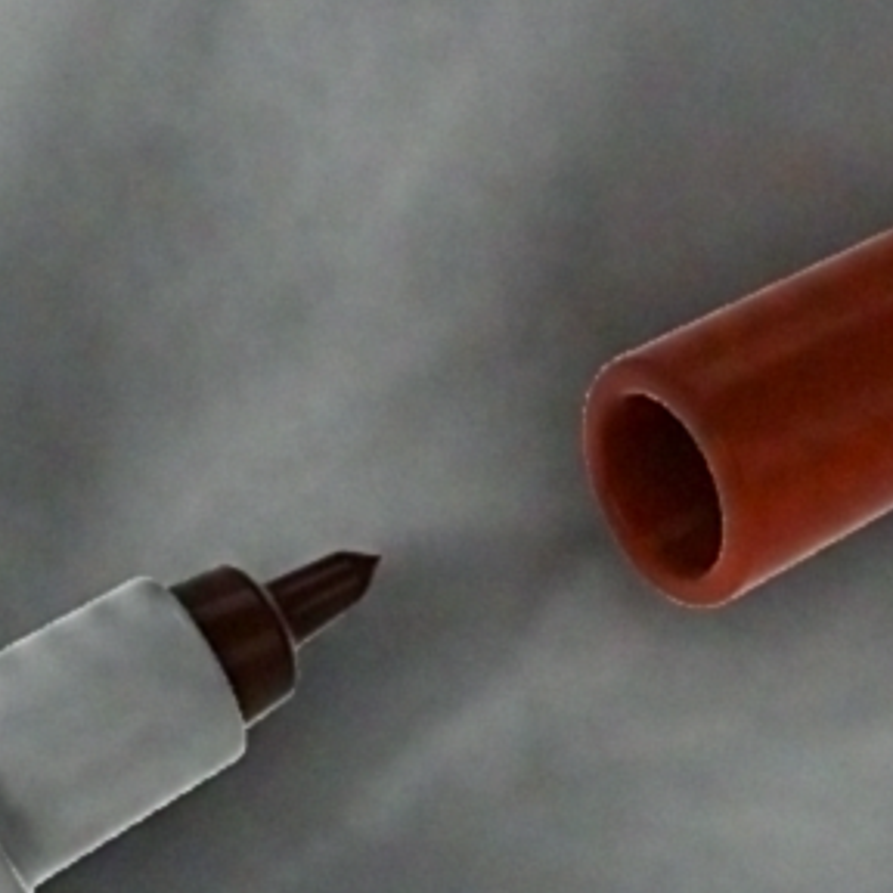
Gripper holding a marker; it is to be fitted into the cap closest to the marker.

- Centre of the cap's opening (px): x=655, y=490
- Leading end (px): x=381, y=556
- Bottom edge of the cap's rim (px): x=693, y=579
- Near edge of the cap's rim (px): x=704, y=468
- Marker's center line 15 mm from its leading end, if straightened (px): x=139, y=681
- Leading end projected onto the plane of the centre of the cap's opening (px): x=693, y=395
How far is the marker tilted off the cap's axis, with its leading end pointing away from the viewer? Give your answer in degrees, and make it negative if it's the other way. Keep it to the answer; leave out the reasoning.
+6.1
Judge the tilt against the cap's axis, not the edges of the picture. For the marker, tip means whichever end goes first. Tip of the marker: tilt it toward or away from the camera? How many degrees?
Toward, 6.1°
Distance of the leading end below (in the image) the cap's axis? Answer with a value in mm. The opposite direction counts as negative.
-3.9
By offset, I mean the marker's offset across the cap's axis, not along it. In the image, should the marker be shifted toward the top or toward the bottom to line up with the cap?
Toward the bottom
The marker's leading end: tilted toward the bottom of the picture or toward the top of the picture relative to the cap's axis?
Up
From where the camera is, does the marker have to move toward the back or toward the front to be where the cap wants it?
back
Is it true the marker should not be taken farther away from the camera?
No
